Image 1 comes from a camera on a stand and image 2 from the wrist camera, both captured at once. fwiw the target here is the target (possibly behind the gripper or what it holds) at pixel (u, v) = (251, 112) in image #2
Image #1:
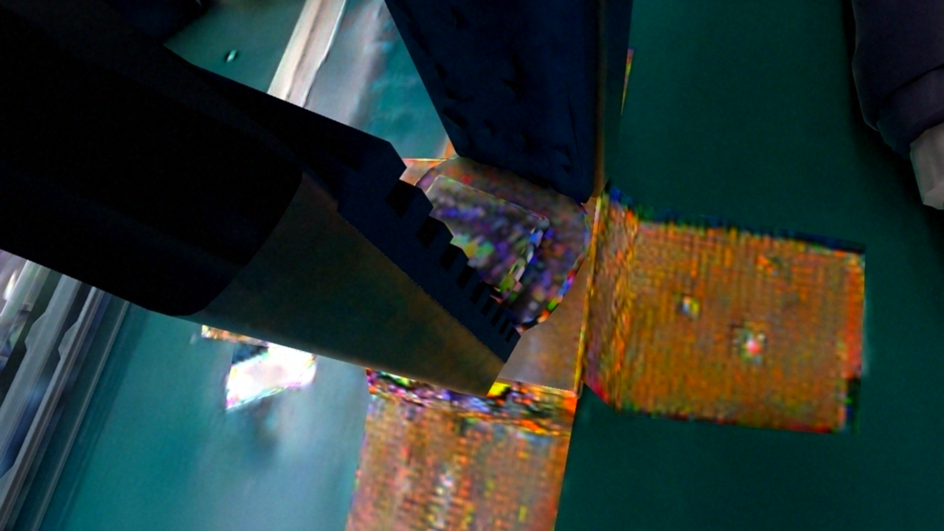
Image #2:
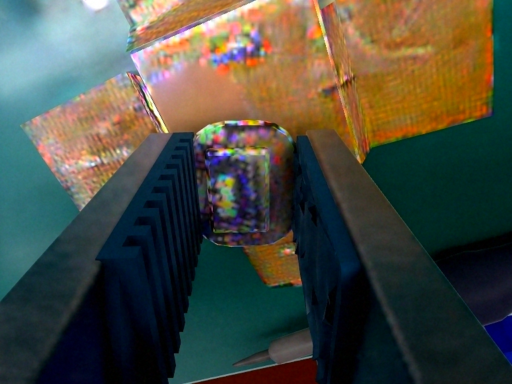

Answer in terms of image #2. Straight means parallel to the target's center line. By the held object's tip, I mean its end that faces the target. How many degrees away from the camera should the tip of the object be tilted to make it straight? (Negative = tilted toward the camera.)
-2°
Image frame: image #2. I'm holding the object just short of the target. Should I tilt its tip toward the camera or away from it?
Toward the camera.
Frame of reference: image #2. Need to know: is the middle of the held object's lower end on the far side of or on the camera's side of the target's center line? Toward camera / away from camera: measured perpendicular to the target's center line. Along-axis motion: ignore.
Far side
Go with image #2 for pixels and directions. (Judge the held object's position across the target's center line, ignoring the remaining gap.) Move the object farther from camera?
No
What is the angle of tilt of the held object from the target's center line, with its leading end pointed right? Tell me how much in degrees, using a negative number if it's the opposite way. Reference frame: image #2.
-3
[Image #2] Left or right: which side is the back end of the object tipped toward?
Right
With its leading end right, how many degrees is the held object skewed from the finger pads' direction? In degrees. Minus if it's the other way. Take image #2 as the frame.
0
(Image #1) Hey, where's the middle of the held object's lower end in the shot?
[481, 238]
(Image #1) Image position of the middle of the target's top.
[469, 257]
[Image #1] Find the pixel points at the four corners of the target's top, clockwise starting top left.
[389, 155], [609, 158], [580, 401], [333, 353]
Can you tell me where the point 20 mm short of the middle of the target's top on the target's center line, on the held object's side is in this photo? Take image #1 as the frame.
[433, 214]
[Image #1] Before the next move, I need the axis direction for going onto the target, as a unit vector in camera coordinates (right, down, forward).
[0.27, 0.32, 0.91]
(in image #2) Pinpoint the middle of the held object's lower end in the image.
[244, 187]
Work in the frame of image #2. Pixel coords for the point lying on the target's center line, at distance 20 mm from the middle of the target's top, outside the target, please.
[246, 139]
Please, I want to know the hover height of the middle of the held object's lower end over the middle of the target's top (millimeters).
21.9
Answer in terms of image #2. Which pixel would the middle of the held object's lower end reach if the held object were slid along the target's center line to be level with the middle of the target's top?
[250, 149]
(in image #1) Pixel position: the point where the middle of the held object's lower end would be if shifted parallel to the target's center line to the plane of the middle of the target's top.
[510, 282]
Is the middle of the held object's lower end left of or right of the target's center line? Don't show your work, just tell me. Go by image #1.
Right
